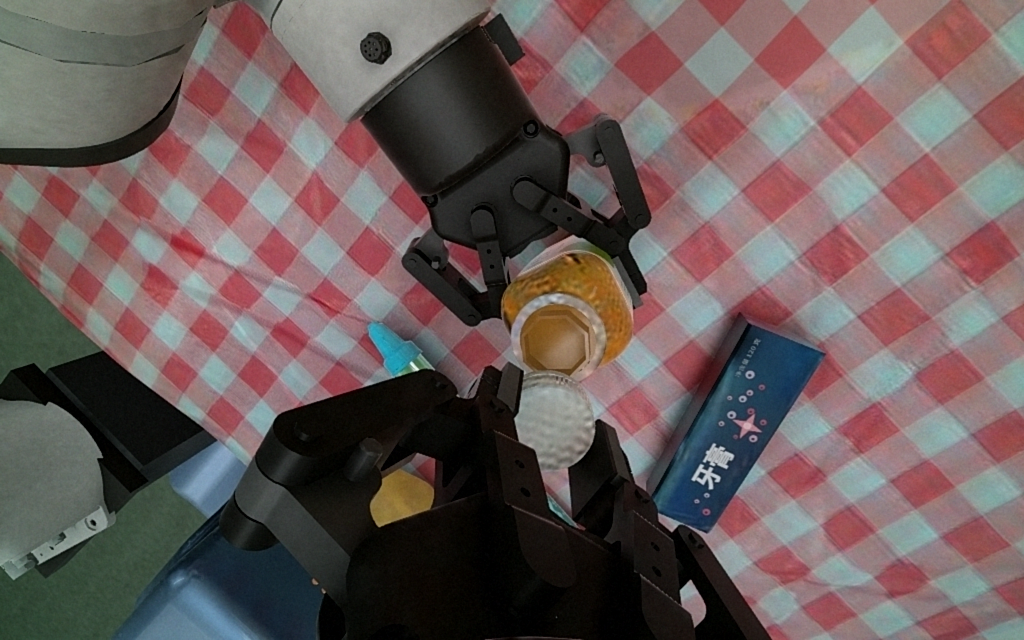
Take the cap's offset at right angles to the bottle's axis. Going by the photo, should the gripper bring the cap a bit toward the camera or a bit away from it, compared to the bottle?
A bit toward the camera, 18 mm.

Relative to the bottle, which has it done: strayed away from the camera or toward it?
away

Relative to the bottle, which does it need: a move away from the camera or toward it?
toward

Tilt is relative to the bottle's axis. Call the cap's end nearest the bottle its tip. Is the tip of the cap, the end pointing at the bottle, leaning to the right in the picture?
No

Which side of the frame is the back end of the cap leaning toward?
Right

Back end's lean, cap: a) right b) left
a
